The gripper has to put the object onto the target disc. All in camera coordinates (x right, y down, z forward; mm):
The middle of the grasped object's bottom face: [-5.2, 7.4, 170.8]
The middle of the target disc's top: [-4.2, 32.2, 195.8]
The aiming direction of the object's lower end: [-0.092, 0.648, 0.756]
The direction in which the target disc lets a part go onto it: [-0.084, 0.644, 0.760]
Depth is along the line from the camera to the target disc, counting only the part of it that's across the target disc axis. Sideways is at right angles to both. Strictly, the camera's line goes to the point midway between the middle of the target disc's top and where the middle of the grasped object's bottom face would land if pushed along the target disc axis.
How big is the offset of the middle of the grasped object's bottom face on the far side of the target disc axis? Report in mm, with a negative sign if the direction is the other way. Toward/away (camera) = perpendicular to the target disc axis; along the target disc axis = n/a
2

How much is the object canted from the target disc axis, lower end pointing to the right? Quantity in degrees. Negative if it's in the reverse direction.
-0.5

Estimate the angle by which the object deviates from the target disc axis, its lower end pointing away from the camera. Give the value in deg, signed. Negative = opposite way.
-0.4

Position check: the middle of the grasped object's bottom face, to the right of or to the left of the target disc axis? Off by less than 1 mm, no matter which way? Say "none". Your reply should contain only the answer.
Left
